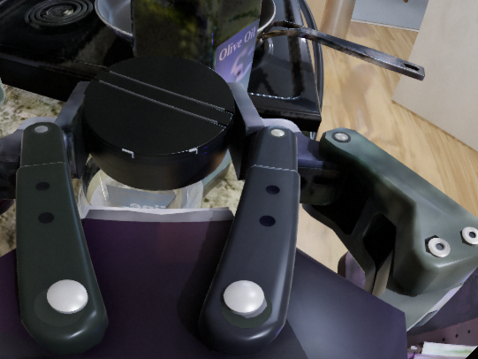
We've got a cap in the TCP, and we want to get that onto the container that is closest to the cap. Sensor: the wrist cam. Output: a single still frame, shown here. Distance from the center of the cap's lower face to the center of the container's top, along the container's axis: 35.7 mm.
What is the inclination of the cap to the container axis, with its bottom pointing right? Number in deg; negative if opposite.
-1

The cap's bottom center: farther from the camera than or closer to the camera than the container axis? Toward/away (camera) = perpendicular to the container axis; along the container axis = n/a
Closer

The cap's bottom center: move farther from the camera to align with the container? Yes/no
Yes

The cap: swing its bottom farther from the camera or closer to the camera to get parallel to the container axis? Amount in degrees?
1 degree farther

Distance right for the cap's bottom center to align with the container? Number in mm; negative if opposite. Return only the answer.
-13.1

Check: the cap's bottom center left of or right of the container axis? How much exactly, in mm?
13.1 mm right

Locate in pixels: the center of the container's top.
(130, 176)

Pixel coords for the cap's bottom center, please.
(158, 133)

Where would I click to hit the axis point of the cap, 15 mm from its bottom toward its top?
(158, 105)

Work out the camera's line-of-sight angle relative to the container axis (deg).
35

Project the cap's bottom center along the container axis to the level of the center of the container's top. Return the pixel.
(158, 182)

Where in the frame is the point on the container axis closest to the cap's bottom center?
(124, 127)

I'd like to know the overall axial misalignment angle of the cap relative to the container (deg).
1
